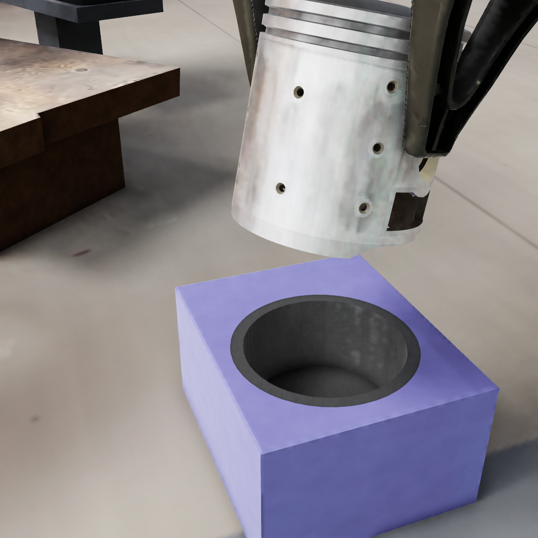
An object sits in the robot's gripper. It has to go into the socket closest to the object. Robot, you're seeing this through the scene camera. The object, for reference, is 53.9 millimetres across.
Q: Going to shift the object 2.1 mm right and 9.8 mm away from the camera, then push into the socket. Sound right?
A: No. Tilt the object's upper end 9 degrees left and 10 degrees towards the camera, pivoting on its bottom. Then make that move, and guide it straight in.
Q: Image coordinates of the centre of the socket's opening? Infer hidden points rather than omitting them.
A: [324, 344]
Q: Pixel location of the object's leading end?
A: [322, 226]
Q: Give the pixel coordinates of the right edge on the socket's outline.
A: [407, 348]
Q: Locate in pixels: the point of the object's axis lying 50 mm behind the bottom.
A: [360, 47]
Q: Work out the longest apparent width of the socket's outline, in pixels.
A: 165 px
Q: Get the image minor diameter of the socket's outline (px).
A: 96 px
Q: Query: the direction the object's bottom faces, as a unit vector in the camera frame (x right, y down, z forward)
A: [-0.17, 0.92, 0.34]
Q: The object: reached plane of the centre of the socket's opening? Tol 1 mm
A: no
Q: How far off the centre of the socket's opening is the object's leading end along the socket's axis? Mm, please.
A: 48.7 mm
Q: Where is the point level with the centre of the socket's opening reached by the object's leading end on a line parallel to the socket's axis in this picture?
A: [317, 361]
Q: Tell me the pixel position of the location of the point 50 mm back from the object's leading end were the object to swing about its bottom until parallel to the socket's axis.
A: [330, 48]
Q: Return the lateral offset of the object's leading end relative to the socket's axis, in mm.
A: 10.1 mm
